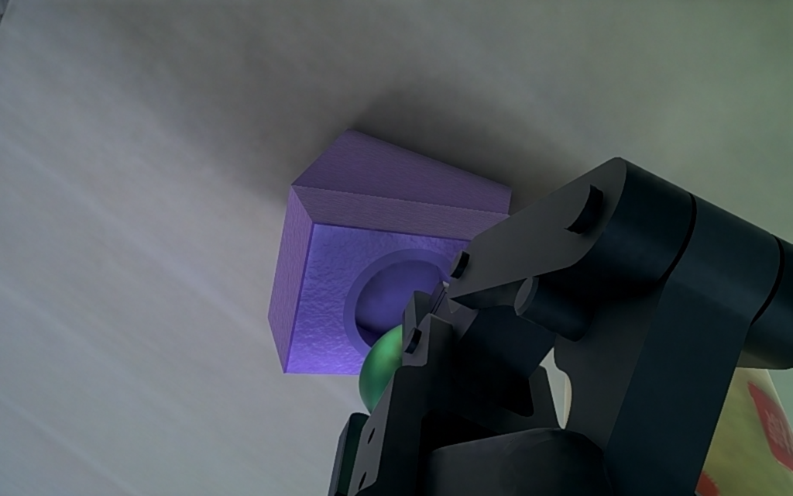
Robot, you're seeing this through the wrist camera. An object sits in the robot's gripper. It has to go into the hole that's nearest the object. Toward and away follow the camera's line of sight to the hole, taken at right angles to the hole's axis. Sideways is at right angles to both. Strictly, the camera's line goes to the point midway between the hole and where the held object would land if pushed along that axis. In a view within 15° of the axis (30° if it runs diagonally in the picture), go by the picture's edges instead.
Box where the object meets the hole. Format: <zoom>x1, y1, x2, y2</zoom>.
<zoom>230, 196, 530, 496</zoom>
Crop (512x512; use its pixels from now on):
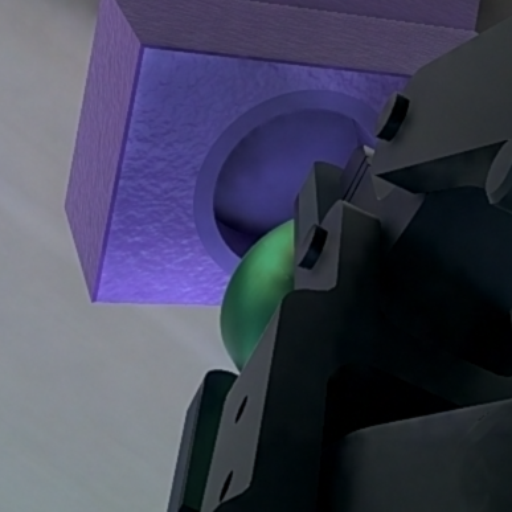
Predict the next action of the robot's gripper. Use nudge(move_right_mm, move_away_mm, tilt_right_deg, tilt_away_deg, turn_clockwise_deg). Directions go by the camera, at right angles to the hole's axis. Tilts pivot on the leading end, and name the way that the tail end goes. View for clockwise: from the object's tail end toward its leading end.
nudge(8.4, 5.9, -4, -4, 0)
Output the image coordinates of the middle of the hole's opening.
(300, 192)
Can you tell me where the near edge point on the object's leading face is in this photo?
(266, 230)
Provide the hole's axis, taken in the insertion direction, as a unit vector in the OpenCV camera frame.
[-0.31, -0.36, 0.88]
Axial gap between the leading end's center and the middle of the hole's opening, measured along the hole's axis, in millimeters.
35.6 mm
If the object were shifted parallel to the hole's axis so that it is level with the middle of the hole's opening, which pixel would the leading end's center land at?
(248, 195)
